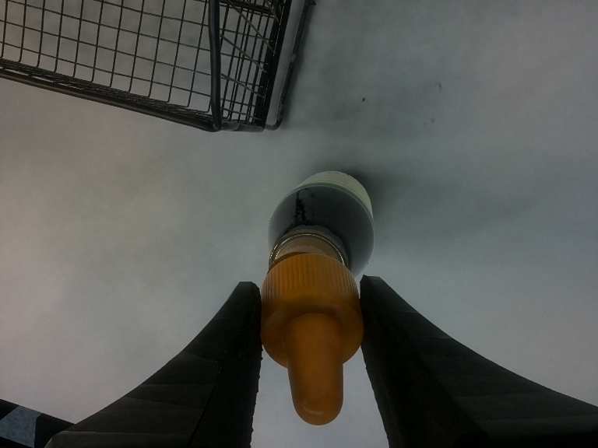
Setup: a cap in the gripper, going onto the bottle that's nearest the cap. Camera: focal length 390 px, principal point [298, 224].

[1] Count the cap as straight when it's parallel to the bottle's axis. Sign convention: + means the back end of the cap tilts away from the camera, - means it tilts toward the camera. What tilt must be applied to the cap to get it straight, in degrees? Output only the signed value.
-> -9
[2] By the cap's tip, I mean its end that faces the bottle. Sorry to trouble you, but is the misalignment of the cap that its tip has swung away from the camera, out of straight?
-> No
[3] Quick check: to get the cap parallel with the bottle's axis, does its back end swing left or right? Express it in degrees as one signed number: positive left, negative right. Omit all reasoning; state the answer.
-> +14
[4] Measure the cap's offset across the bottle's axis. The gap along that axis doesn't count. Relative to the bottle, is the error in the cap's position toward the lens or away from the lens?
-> Toward the lens
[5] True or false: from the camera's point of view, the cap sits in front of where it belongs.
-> True
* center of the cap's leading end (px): [309, 294]
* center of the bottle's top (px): [300, 286]
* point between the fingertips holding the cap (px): [310, 304]
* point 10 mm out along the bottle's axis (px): [296, 297]
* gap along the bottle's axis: 7.7 mm
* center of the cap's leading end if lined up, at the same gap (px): [297, 295]
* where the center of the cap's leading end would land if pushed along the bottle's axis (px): [311, 285]
